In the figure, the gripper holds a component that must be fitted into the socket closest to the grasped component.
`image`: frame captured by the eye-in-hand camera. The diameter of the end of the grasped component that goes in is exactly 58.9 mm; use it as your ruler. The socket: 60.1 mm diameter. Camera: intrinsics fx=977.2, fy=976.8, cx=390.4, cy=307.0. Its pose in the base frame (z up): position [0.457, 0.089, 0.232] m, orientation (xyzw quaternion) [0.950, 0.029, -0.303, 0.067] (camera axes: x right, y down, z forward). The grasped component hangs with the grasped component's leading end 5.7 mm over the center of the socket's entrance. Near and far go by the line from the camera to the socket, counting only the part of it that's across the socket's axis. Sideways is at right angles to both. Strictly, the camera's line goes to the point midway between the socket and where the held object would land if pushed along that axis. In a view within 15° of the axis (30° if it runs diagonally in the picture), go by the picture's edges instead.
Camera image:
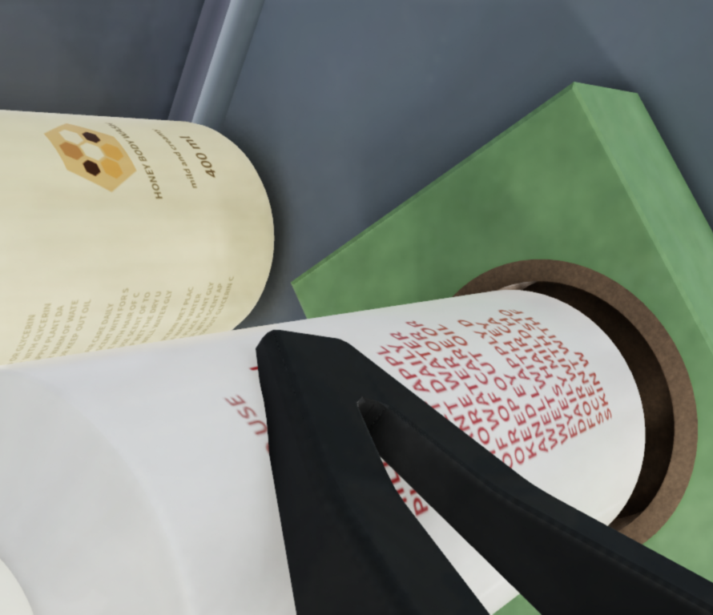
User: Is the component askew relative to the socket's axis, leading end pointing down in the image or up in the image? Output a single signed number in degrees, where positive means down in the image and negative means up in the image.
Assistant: 0
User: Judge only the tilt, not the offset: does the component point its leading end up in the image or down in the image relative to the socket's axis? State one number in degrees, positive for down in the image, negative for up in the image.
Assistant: 0
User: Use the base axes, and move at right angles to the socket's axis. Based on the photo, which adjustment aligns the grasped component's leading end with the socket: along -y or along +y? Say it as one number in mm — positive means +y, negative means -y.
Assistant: 1
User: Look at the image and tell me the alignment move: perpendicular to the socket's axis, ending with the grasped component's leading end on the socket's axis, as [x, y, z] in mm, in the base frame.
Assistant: [3.3, 1.0, 0.0]
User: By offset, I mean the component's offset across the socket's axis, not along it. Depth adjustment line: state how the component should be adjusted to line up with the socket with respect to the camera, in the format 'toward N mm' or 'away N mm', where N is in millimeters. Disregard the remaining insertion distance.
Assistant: toward 3 mm
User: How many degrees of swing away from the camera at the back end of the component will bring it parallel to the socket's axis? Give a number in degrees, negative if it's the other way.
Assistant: 3
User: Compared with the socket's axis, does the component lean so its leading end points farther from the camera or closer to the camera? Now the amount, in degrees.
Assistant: 3° farther
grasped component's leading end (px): [518, 420]
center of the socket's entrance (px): [543, 413]
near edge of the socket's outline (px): [659, 363]
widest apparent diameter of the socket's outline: 269 px
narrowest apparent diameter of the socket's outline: 232 px
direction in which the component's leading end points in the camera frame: [0.54, -0.08, 0.84]
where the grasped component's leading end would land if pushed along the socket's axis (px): [530, 415]
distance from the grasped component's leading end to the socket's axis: 3 mm
